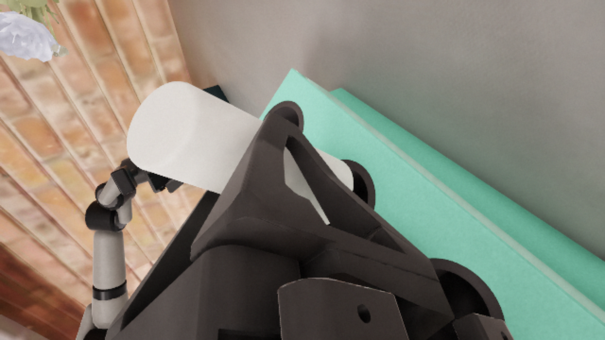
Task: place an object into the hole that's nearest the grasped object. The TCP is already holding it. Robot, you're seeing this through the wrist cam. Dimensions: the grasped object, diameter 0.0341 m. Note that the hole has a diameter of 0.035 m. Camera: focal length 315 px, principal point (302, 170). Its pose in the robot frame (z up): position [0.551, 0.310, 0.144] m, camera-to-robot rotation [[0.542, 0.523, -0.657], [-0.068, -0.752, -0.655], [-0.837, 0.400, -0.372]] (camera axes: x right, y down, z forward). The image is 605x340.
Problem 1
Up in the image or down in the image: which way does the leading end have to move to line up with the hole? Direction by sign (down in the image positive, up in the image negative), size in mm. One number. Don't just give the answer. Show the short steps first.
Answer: Leading end at (328, 192), hole at (338, 199)
Gap along the axis ≈ 9.0 mm
Pushed straight in, it lands at (339, 195)
Its miss has a component of 4.4 px up in the image
Scale that way ≈ 1.92 px/mm
Offset = 4.4 / 1.92 = 2.3 mm
Answer: 2.3
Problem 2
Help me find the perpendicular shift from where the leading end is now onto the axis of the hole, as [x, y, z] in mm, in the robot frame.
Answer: [1.2, -1.5, 1.4]
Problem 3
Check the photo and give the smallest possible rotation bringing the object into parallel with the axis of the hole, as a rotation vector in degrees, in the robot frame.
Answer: [0, 9, -8]
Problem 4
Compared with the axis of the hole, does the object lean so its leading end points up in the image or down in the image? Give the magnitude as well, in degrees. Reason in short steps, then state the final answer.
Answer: Leading end at (328, 192)
50 mm back along its center line: (242, 157)
If it were straight, that would be at (251, 170)
The difference has a component of 11.5 px up in the image
At about 2.5 px/mm, that's 11.5 / 2.5 = 4.6 mm
Its rear end leans asin(4.6 / 50) = 5° that way, so its leading end points down in the image
Answer: 5° down
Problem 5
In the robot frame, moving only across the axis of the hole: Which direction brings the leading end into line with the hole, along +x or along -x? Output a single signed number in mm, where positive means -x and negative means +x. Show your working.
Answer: Move down in the image ≈ 2.3 mm, along [0.40, -0.67, 0.62]
Move farther from the camera ≈ -0.3 mm, along [-0.92, -0.29, 0.27]
x: 2.3 × 0.4 + -0.3 × -0.92 = 1.2 mm
Answer: -1.2
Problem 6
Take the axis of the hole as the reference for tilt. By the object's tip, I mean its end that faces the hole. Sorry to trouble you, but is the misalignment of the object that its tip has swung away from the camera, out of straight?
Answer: No
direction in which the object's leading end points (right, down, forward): [0.76, 0.33, 0.57]
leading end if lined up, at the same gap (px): (327, 196)
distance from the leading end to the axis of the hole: 2.3 mm
